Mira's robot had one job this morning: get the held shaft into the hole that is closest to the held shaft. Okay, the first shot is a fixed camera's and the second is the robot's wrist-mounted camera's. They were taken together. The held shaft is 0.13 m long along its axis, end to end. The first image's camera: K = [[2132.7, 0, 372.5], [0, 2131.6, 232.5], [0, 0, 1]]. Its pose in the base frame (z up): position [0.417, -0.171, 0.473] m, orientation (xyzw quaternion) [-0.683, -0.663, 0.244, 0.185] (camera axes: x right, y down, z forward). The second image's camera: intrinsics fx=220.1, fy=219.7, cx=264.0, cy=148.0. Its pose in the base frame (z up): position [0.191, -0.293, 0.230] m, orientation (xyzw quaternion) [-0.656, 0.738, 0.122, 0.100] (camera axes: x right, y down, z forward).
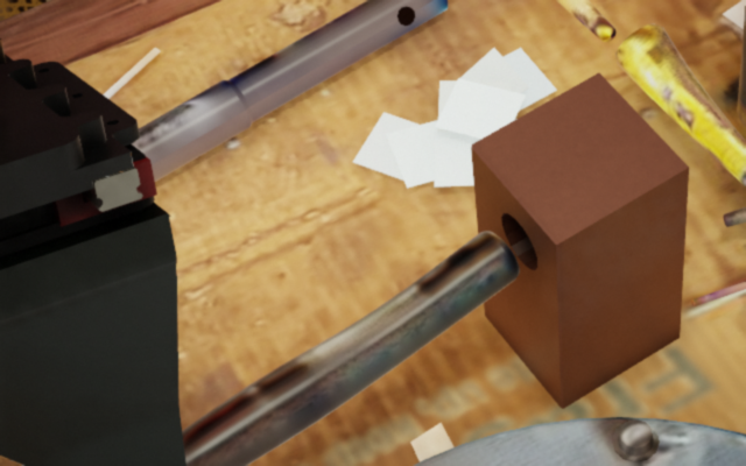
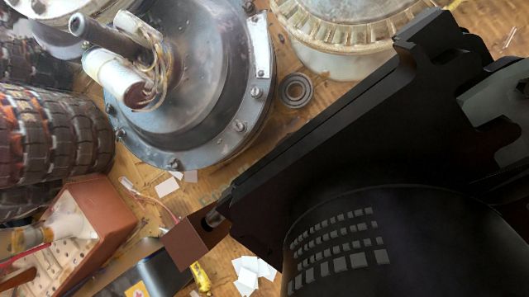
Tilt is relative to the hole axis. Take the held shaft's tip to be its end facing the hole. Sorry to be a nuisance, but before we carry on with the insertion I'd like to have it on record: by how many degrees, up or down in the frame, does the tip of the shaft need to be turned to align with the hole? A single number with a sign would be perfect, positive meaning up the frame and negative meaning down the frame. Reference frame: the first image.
-3°

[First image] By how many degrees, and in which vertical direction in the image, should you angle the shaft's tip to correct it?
3° down

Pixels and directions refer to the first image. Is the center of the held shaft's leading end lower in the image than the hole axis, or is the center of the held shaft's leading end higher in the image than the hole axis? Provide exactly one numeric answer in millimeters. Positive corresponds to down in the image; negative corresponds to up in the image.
0

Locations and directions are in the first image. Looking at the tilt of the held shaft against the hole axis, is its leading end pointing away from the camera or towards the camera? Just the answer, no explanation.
Away

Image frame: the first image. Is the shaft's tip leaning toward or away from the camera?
It's leaning away from the camera.

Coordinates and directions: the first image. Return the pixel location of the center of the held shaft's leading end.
[507, 250]

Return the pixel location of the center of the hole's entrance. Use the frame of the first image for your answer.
[519, 241]

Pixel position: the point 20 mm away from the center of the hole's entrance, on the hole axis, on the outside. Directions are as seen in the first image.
[449, 282]

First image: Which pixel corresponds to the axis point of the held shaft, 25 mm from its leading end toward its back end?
[423, 306]

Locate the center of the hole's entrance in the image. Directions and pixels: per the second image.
[207, 224]

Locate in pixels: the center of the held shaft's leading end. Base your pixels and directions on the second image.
[210, 221]

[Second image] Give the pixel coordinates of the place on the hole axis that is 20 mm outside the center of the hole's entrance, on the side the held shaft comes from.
[222, 212]

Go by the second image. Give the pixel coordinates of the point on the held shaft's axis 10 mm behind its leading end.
[217, 215]

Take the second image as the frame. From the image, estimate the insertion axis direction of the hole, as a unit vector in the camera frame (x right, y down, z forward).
[-0.73, 0.62, 0.27]

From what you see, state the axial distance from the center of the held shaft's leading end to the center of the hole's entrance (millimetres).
4

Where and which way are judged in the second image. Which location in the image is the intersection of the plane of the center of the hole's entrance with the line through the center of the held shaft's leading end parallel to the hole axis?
[207, 224]

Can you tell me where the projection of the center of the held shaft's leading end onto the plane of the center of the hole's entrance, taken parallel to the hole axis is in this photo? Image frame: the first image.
[519, 243]

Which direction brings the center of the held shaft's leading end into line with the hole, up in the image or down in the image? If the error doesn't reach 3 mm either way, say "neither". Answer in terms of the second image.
neither
